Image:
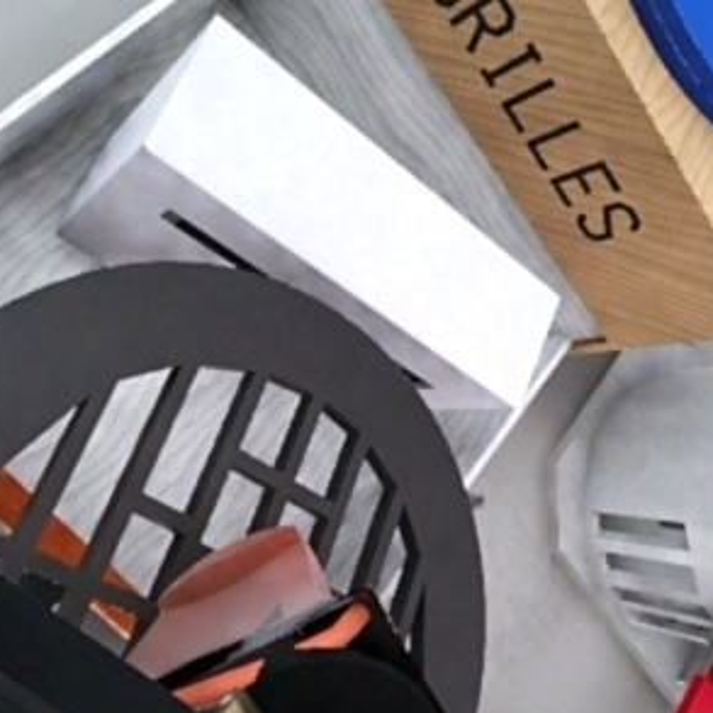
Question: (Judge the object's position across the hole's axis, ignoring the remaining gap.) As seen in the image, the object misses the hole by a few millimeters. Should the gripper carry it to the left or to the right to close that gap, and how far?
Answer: To the left, 9 mm
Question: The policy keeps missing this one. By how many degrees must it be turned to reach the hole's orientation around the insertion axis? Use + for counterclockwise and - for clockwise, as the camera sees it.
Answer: 3.8°
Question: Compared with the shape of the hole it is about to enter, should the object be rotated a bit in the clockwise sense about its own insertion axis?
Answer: No
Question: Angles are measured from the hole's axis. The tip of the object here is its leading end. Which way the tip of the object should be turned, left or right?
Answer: It should be turned to the right.
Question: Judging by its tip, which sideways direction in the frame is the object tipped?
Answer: Left
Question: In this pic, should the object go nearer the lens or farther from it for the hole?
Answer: Farther
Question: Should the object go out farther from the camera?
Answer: Yes
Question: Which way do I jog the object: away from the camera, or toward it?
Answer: away
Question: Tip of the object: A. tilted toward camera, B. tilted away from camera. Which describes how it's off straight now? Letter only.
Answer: B
